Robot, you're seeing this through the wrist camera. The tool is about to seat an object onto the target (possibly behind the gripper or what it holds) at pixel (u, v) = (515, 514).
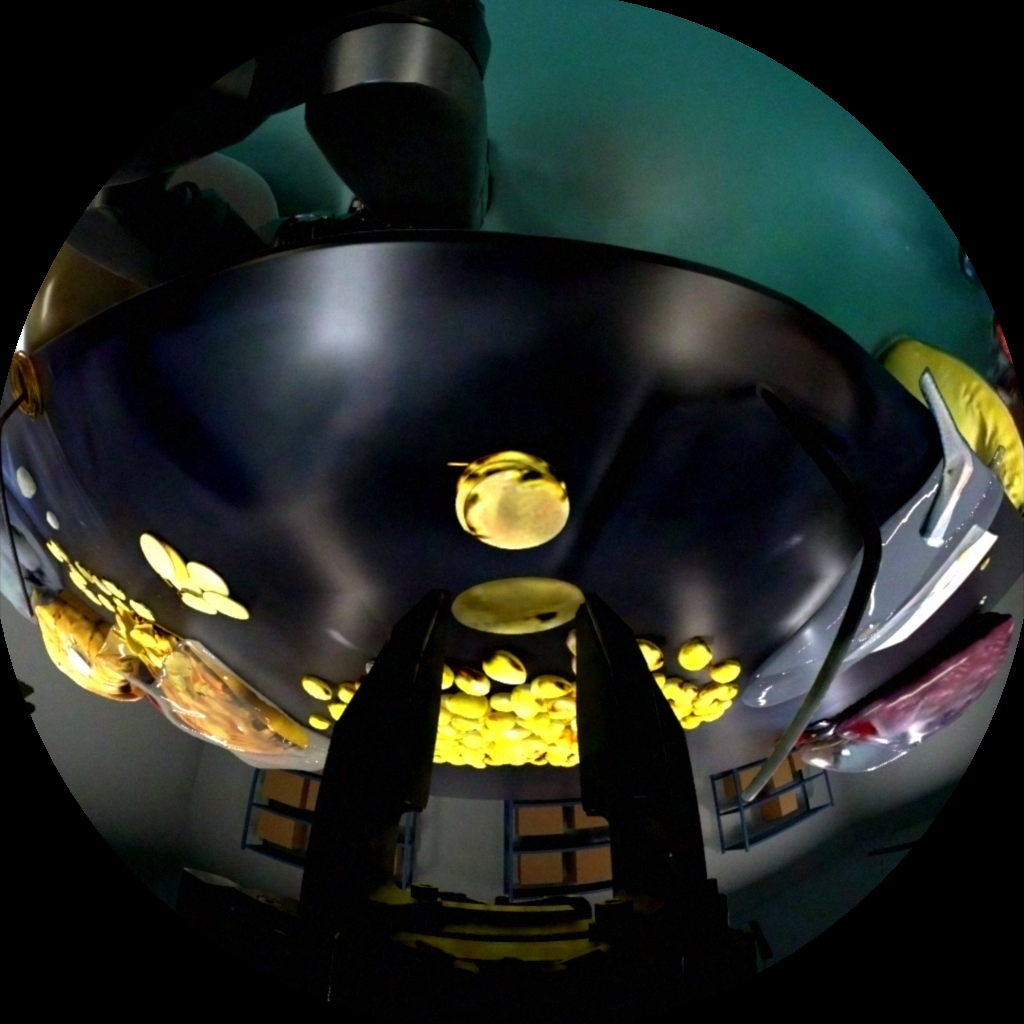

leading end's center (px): (517, 602)
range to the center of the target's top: 11.4 cm
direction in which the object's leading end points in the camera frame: [-0.06, -0.80, 0.60]
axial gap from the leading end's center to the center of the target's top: 33 mm
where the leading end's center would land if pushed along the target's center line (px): (516, 514)

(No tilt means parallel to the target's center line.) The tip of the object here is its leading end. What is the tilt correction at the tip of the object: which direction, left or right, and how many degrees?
Right, 3°

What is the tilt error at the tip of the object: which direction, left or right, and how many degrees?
Left, 3°

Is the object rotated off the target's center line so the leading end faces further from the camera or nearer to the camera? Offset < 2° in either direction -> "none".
nearer

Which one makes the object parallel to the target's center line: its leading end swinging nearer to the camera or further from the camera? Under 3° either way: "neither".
further
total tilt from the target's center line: 12°
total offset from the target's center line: 1 mm
